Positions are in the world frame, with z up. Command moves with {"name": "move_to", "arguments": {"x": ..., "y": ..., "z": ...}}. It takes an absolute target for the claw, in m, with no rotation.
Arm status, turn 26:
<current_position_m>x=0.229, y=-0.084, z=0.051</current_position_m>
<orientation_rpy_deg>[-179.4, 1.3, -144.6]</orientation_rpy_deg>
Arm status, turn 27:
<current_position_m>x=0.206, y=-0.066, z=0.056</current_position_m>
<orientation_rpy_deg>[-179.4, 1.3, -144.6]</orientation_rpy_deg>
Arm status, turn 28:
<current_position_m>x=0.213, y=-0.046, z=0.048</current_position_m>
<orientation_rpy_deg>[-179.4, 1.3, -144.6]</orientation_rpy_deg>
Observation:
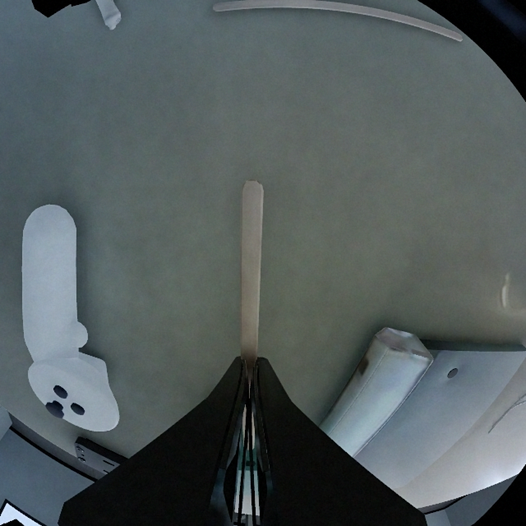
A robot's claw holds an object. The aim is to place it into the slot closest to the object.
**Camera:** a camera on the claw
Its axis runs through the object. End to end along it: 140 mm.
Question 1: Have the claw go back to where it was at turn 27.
{"name": "move_to", "arguments": {"x": 0.206, "y": -0.066, "z": 0.056}}
